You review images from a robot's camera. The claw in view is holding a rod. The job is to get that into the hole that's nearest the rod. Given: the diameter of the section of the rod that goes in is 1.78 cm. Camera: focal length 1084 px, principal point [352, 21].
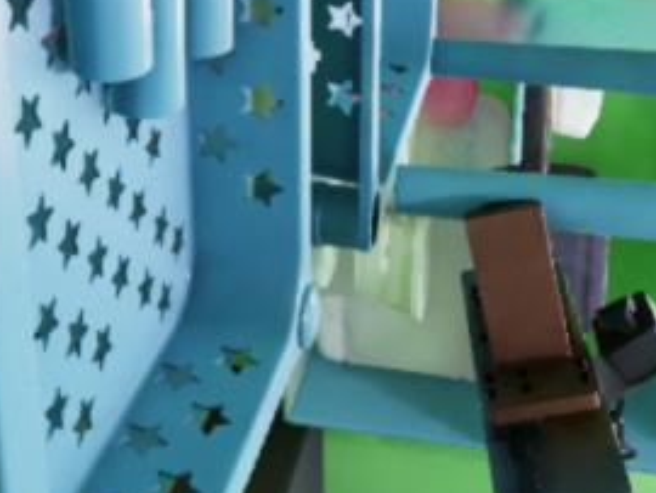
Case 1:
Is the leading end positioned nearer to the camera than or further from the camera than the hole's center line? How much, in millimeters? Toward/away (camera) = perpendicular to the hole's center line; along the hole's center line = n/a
Can't tell exactly from this view: probably between 13 mm nearer and 13 mm further. I'd look again from closer, or from another side.
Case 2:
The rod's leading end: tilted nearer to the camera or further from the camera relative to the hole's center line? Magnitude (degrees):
11 degrees nearer
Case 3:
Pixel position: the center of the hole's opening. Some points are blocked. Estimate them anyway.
[375, 219]
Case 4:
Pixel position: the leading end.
[394, 188]
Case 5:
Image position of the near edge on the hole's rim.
[371, 219]
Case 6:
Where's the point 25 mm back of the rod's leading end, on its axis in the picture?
[464, 194]
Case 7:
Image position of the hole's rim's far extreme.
[379, 219]
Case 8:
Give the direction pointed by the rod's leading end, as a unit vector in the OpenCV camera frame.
[-1.00, -0.09, -0.02]
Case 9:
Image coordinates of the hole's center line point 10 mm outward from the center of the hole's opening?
[403, 222]
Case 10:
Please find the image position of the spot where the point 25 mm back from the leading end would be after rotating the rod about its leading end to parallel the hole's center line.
[464, 195]
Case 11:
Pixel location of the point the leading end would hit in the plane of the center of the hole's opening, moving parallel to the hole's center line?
[379, 187]
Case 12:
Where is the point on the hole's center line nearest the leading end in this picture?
[390, 221]
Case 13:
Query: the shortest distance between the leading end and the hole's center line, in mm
12
